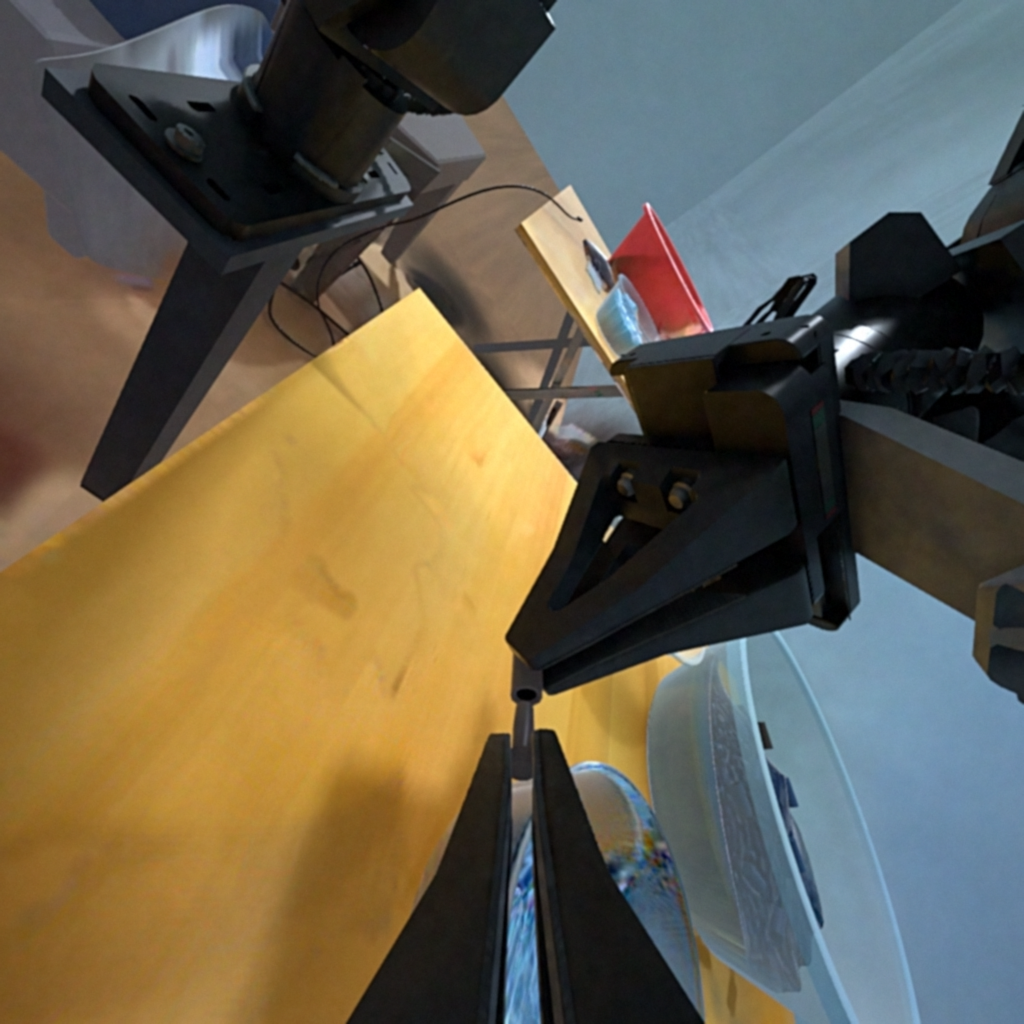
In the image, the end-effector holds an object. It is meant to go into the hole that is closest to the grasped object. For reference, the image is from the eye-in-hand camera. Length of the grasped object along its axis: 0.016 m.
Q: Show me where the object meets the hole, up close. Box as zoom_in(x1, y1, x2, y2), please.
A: zoom_in(420, 630, 610, 820)
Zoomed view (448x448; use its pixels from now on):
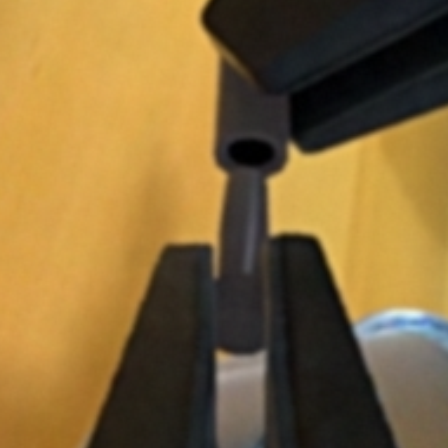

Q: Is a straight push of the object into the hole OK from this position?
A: Not yet. Swing the object's rear end 5° away from the camera, pivoting on its leading end. Shift the object 4.1 mm away from the camera. Then slide it straight in.

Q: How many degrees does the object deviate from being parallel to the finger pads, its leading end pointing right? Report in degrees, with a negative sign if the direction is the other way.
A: 3
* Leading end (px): (246, 184)
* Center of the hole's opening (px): (251, 156)
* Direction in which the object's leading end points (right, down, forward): [0.07, -0.41, 0.91]
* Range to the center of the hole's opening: 12.2 cm
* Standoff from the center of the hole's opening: 6.5 mm
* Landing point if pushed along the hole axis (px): (249, 131)
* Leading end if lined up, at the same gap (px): (248, 209)
